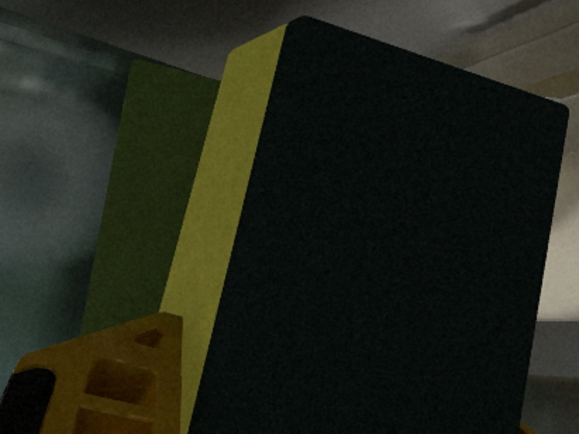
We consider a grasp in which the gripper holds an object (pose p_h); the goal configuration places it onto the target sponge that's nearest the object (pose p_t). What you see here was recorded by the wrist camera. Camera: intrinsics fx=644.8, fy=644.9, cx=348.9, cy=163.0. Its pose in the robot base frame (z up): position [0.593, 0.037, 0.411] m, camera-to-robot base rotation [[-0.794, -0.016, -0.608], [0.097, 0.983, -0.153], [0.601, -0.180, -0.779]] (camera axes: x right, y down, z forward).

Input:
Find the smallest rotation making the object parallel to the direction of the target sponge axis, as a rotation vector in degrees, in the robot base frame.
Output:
[-1, -10, 0]
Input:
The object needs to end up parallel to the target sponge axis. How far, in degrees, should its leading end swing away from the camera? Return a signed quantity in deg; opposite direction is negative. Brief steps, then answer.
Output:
If it were straight, the object would be seen about 36° from end-on
It's seen about 26° from end-on
Its back end leans 36 - 26 = 10° toward the camera, so its leading end points away from the camera
So: -10
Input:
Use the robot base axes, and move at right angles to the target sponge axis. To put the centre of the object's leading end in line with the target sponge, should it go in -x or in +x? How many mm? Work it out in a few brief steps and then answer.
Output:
Move down in the image ≈ -9.6 mm, along [-0.04, 1.00, 0.00]
Move away from the camera ≈ -5.3 mm, along [-1.00, -0.04, 0.00]
x: -9.6 × -0.04 + -5.3 × -1.0 = 5.7 mm
So: +x, 5.7 mm
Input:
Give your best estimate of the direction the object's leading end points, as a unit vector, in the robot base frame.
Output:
[-0.17, 0.02, -0.98]
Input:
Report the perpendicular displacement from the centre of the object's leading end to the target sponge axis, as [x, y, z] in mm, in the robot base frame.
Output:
[5.6, -9.4, 0.0]
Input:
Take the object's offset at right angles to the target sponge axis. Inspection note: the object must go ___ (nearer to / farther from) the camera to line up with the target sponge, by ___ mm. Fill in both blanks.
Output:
Nearer to, 5.3 mm
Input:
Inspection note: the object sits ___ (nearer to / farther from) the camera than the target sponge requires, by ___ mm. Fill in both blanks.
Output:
Farther from, 5.3 mm
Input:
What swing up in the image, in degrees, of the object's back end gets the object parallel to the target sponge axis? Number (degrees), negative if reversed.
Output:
-1
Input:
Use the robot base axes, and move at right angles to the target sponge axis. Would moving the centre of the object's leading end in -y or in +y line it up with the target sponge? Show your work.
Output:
Move down in the image ≈ -9.6 mm, along [-0.04, 1.00, 0.00]
Move away from the camera ≈ -5.3 mm, along [-1.00, -0.04, 0.00]
y: -9.6 × 1.0 + -5.3 × -0.04 = -9.4 mm
So: -y
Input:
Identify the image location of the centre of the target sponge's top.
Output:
(233, 247)
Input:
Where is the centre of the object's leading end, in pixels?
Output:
(336, 270)
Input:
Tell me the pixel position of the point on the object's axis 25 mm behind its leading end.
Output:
(386, 264)
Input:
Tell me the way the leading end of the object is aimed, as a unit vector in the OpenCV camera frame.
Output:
[-0.45, 0.20, 0.87]
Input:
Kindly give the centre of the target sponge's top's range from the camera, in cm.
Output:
19.6 cm
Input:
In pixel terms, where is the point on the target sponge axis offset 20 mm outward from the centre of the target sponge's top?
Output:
(267, 242)
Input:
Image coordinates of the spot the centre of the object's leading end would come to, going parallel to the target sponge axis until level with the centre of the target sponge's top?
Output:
(252, 278)
